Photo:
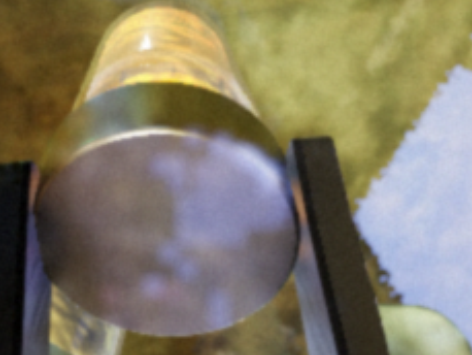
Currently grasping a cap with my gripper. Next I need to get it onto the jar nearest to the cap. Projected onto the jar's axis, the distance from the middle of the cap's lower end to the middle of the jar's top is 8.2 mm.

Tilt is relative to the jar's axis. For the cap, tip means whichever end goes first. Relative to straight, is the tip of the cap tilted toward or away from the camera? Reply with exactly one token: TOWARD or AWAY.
TOWARD

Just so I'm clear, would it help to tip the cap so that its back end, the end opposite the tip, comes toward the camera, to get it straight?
Yes

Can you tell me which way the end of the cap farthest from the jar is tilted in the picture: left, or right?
Right

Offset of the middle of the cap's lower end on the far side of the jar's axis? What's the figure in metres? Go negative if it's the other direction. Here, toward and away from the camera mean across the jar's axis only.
0.001
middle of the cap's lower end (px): (162, 191)
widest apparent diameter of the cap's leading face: 251 px
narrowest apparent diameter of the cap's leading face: 202 px
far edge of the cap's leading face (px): (152, 282)
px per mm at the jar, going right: 5.2
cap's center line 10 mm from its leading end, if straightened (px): (160, 215)
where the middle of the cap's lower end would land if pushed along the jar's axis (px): (163, 174)
